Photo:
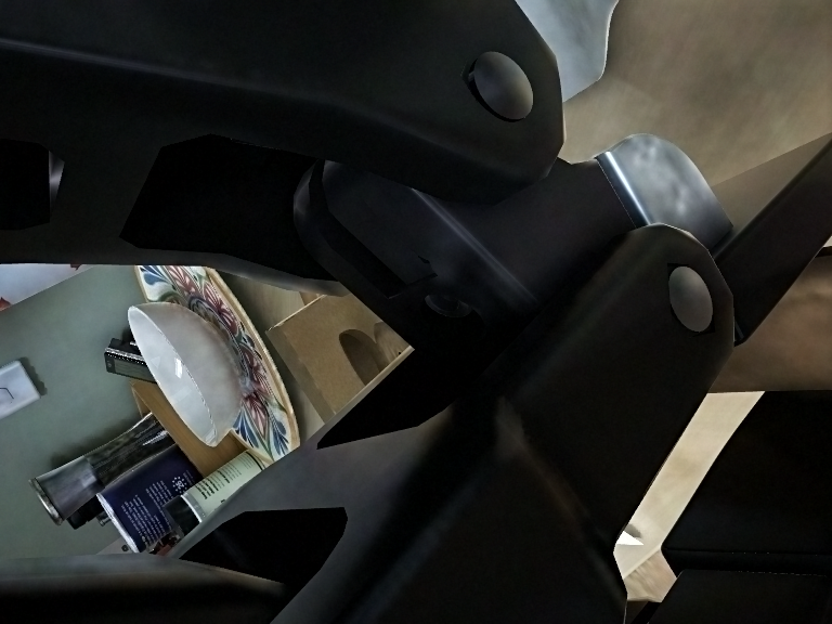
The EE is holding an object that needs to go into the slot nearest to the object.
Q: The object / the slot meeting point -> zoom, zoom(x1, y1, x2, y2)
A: zoom(310, 290, 460, 440)
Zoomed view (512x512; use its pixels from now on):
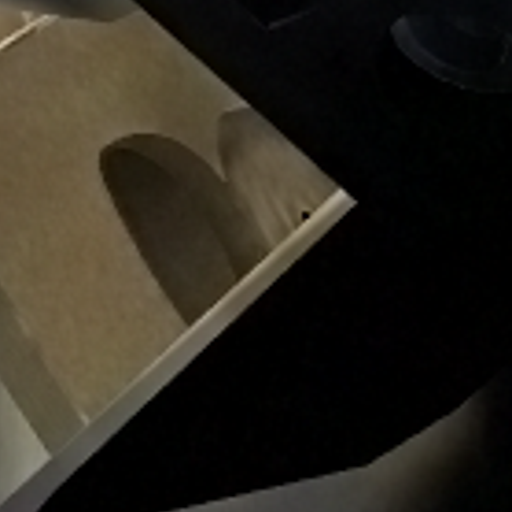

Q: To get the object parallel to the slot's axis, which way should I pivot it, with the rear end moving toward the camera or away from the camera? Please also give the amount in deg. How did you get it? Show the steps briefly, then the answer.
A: If it were straight, the object would be seen about 29° from end-on
It's seen about 16° from end-on
Its rear end leans 29 - 16 = 13° toward the camera, so its leading end points away from the camera
So: away, 13 deg

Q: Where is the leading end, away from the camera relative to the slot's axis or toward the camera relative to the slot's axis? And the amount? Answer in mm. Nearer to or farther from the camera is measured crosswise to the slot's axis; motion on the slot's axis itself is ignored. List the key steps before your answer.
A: Leading end at (292, 213), slot at (201, 245)
Gap along the axis ≈ 25.6 mm
Pushed straight in, it lands at (188, 241)
Its miss has a component of 11.5 px toward the camera
Scale that way ≈ 7.71 px/mm
Offset = 11.5 / 7.71 = 1.5 mm
So: toward, 1.5 mm

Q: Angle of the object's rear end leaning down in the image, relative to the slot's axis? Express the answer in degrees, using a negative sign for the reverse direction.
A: 3

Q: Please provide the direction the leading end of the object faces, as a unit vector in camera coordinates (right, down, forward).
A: [-0.31, 0.08, 0.95]

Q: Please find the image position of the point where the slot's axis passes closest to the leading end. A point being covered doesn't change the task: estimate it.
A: (305, 217)

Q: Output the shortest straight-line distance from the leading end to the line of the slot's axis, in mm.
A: 1.7 mm

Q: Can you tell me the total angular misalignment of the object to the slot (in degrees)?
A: 13 deg
